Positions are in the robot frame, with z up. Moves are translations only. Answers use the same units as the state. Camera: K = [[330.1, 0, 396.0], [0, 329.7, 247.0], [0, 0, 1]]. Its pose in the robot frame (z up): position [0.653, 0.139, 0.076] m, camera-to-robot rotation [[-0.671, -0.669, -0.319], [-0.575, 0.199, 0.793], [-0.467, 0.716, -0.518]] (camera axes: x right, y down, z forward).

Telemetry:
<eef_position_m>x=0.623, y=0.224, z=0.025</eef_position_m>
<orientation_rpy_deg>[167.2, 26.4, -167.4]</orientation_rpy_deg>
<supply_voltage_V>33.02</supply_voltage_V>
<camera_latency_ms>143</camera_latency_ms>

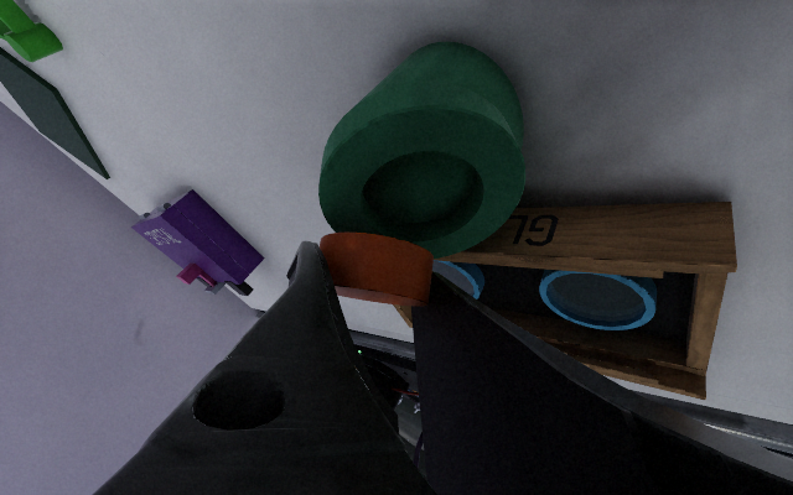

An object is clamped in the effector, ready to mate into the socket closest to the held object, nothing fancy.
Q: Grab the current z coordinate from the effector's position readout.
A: 0.025 m
